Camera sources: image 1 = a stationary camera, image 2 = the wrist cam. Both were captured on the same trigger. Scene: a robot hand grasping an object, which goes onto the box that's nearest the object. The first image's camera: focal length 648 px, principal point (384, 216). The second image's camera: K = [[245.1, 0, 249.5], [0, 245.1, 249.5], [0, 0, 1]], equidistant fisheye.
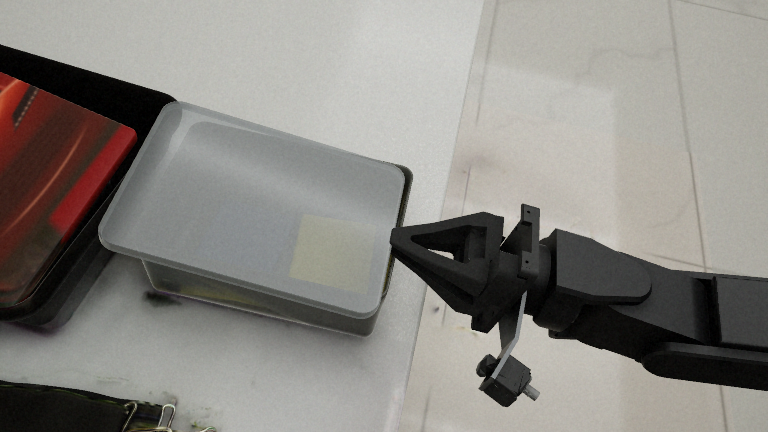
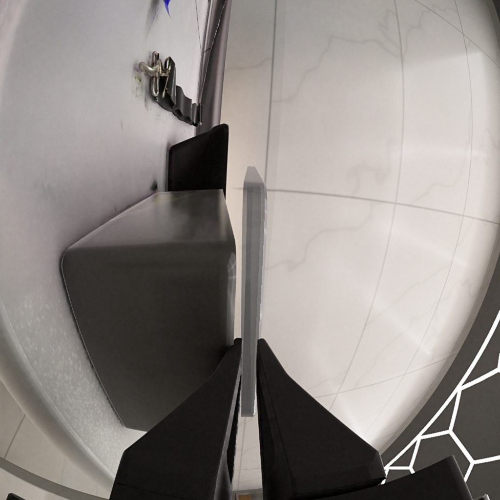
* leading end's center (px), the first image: (264, 206)
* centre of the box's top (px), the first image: (282, 202)
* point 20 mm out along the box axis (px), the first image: (282, 185)
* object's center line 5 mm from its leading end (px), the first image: (265, 202)
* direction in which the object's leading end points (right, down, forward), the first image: [-0.24, 0.55, 0.80]
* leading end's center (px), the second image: (244, 260)
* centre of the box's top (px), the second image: (223, 287)
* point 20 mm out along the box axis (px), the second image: (247, 287)
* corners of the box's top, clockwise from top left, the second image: (222, 187), (237, 249), (230, 445), (219, 297)
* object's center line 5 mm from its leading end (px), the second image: (251, 260)
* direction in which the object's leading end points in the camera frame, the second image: [-1.00, -0.02, -0.01]
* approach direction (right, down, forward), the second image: [-0.99, -0.01, -0.15]
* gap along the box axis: 17 mm
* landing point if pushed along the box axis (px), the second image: (223, 260)
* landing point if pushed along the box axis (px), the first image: (265, 220)
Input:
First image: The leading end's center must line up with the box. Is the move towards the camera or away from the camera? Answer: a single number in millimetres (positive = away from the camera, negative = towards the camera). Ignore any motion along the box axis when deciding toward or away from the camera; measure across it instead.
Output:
18
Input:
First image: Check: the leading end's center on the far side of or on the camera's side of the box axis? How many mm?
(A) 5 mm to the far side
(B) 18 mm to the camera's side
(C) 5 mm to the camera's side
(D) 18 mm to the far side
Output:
B
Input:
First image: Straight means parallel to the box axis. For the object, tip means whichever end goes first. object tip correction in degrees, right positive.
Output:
7
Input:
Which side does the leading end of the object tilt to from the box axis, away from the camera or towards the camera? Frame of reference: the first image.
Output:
away
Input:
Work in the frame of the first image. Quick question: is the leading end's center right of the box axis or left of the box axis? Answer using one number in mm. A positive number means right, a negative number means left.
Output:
-13
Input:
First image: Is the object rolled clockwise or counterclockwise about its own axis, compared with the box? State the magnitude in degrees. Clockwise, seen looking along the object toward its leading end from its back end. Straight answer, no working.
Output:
counterclockwise, 1°
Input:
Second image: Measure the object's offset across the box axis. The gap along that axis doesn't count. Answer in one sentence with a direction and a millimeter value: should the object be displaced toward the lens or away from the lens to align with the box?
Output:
It should be displaced 3 mm away from the lens.
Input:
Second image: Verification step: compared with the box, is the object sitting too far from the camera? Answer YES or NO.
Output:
NO
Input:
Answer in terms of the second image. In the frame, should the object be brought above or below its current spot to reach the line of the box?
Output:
Below
